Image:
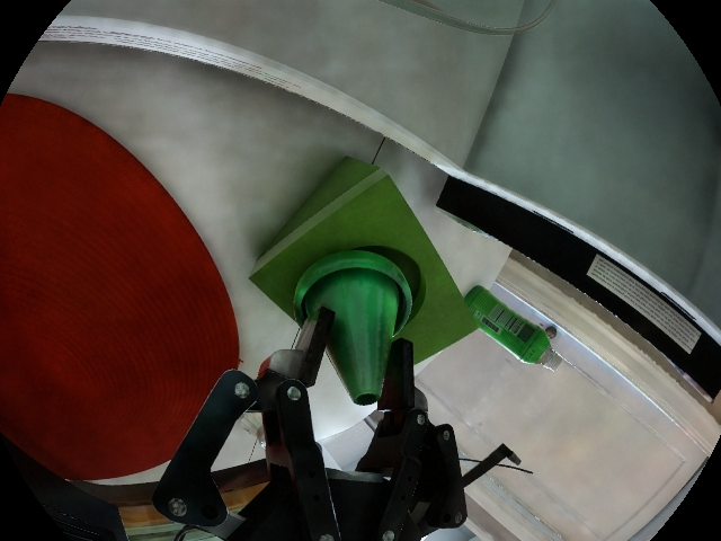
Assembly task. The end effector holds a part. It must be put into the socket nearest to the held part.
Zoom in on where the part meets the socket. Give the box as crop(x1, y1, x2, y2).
crop(210, 170, 480, 440)
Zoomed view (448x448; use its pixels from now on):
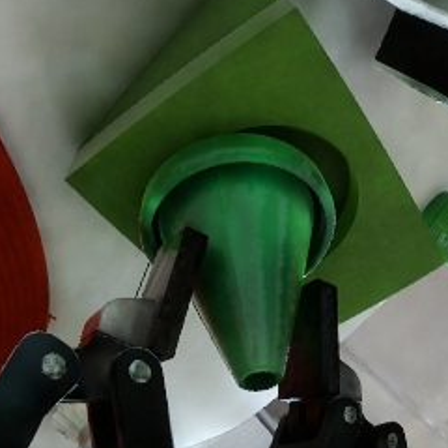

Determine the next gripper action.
Shift the part 11.2 mm right. Then guide it straight in.

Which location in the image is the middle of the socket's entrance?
(266, 212)

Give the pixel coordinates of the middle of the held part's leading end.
(236, 218)

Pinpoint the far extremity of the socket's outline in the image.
(276, 279)

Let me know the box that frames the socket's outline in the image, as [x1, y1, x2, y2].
[170, 125, 358, 281]

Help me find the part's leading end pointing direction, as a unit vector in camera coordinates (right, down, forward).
[-0.11, -0.51, 0.85]

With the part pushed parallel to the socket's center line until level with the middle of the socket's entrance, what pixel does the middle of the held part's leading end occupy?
(236, 217)

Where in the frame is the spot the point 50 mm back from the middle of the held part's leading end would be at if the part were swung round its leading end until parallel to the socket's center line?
(251, 323)
